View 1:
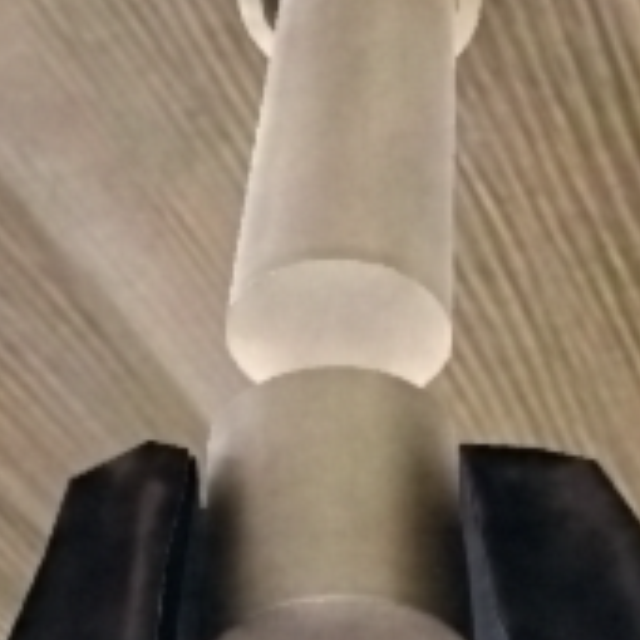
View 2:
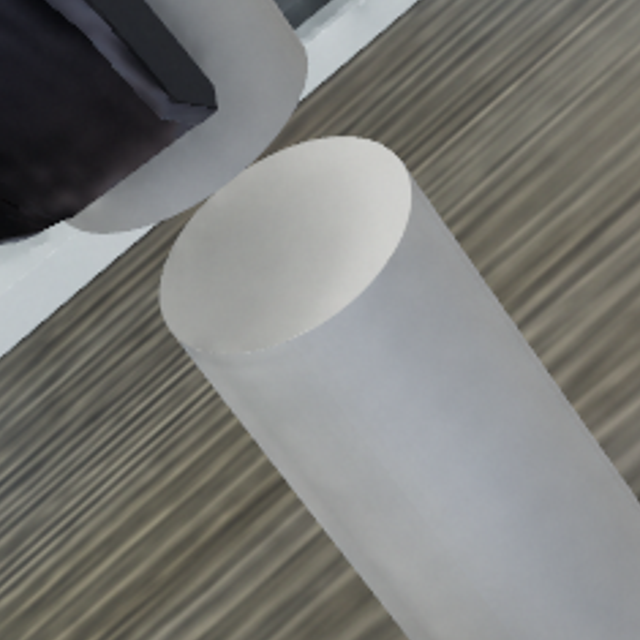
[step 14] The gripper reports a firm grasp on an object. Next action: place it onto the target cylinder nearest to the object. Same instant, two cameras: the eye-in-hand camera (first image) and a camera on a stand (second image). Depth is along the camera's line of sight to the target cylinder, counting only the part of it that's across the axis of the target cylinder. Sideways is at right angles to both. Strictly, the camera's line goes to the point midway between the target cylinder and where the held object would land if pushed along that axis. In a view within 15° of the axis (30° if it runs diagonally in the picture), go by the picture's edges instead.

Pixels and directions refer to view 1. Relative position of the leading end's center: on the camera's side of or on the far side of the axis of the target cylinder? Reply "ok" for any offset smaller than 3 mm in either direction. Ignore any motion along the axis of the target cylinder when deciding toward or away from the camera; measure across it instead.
ok

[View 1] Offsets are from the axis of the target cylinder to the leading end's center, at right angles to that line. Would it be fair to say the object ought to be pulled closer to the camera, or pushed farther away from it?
pushed
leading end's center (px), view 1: [333, 447]
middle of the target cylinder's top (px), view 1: [339, 337]
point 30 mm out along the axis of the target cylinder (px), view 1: [323, 544]
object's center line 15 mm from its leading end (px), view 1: [335, 560]
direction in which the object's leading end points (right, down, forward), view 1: [-0.09, -0.63, 0.77]
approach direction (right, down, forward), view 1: [-0.01, -0.64, 0.77]
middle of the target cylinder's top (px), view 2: [283, 242]
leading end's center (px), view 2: [178, 127]
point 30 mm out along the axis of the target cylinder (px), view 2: [135, 40]
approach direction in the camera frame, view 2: [0.51, 0.66, 0.55]
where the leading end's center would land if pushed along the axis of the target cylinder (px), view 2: [267, 247]
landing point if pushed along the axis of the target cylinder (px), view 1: [342, 328]
